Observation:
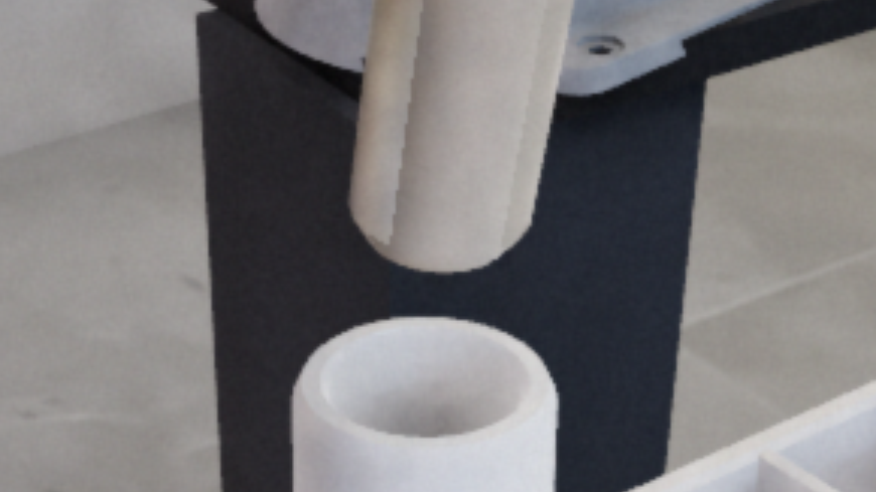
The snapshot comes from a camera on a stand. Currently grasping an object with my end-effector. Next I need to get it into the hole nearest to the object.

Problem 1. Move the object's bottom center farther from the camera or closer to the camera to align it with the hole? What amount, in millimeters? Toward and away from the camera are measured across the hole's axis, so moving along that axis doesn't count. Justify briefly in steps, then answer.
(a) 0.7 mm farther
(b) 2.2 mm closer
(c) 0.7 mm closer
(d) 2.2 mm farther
Bottom at (431, 237), hole at (424, 379)
Gap along the axis ≈ 12.4 mm
Pushed straight in, it lands at (428, 384)
Its miss has a component of 4.7 px closer to the camera
Scale that way ≈ 7.0 px/mm
Offset = 4.7 / 7.0 = 0.7 mm
=> a
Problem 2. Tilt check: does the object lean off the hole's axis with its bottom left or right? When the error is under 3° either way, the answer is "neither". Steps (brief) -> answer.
Bottom at (431, 237)
10 mm back along its center line: (449, 109)
If it were straight, that would be at (434, 106)
The difference has a component of 15.6 px right
At about 14.54 px/mm, that's 15.6 / 14.54 = 1.1 mm
Its rear end leans asin(1.1 / 10) = 6° that way, so its bottom points left
=> Left
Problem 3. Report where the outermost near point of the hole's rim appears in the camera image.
(423, 435)
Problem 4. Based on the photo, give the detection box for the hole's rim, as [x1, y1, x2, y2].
[324, 329, 525, 434]
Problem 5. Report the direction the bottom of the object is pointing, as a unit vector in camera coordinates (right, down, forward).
[-0.09, 0.76, 0.65]
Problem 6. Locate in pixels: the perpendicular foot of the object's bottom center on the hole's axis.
(427, 232)
